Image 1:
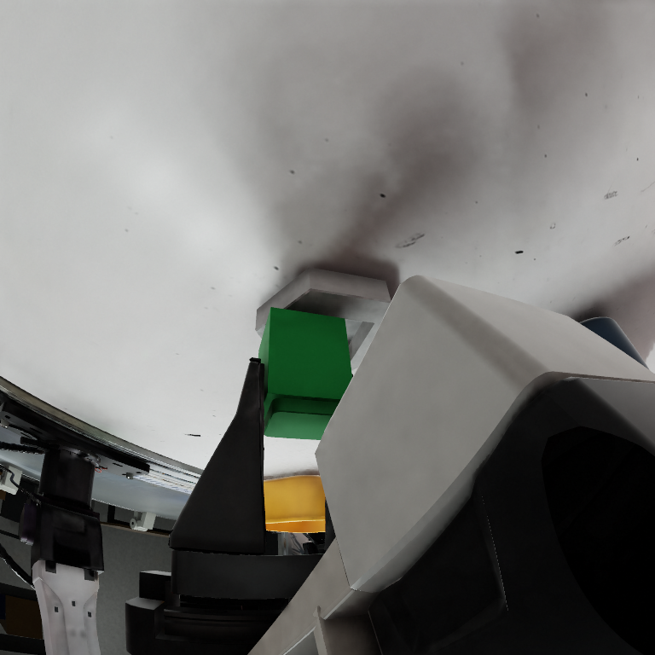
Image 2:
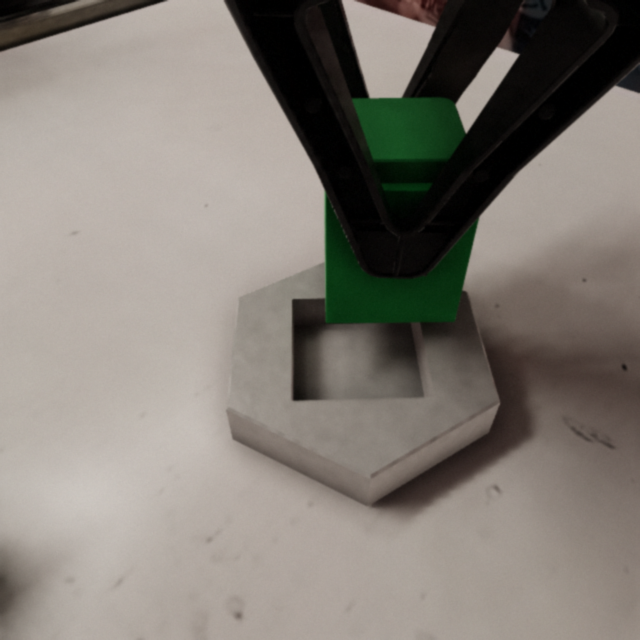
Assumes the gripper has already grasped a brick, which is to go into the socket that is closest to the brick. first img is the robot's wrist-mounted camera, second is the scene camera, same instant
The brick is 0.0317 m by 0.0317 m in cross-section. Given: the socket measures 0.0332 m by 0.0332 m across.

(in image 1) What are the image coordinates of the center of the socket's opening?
[330, 339]
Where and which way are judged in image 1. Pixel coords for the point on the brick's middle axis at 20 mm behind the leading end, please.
[300, 374]
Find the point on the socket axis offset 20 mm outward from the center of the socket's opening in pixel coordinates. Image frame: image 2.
[361, 286]
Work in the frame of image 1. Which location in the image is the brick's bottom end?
[299, 335]
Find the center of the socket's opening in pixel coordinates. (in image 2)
[357, 344]
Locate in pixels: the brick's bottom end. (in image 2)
[385, 279]
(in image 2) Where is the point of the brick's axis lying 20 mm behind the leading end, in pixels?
[391, 217]
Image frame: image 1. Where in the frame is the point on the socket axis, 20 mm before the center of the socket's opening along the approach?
[333, 375]
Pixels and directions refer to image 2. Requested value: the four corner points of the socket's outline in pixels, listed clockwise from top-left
[292, 299], [414, 296], [434, 397], [291, 400]
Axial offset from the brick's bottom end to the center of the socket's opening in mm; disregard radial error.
6 mm
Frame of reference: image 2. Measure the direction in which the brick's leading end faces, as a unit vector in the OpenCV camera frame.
[0.01, 0.69, 0.73]
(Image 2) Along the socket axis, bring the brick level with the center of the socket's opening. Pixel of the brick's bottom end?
[383, 294]
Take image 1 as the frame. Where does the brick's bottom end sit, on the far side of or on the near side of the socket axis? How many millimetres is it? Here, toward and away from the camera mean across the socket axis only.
13 mm to the near side
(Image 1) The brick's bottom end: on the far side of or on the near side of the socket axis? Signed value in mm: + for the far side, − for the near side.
-13
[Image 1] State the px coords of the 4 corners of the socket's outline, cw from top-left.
[305, 313], [374, 323], [350, 361], [289, 355]
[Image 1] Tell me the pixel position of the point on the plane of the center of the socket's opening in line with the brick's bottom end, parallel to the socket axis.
[299, 325]
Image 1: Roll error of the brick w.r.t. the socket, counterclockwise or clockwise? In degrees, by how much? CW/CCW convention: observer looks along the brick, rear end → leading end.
1° clockwise
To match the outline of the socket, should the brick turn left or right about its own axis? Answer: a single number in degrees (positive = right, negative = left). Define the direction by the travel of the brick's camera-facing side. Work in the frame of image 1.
-1
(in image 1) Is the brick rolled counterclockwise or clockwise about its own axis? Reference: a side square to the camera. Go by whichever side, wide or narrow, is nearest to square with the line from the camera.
Clockwise
